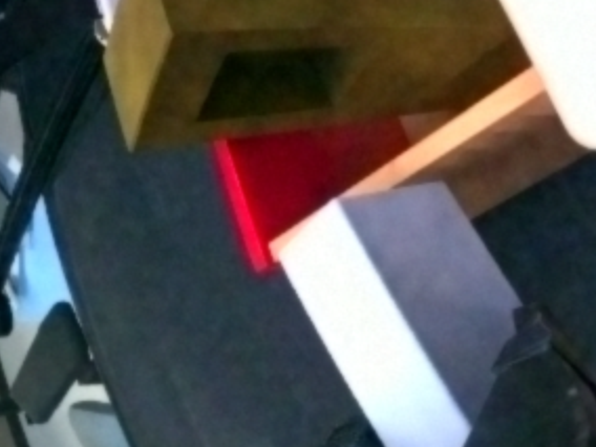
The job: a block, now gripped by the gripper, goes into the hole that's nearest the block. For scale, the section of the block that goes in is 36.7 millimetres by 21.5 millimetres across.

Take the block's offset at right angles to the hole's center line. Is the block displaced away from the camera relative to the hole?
Yes

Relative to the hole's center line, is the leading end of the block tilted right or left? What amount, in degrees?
left, 3.3 deg

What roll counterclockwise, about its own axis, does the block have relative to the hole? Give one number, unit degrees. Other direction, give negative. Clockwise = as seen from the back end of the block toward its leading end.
-11.8

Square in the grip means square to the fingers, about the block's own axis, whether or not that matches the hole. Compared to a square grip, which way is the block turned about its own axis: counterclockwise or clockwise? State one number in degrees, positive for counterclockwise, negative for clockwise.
9.1
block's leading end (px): [363, 215]
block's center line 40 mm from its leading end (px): [462, 378]
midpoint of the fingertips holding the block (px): [473, 355]
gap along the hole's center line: 34.1 mm
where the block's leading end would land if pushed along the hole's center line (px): [302, 87]
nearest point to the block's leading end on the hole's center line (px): [350, 214]
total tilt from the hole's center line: 3.3 deg
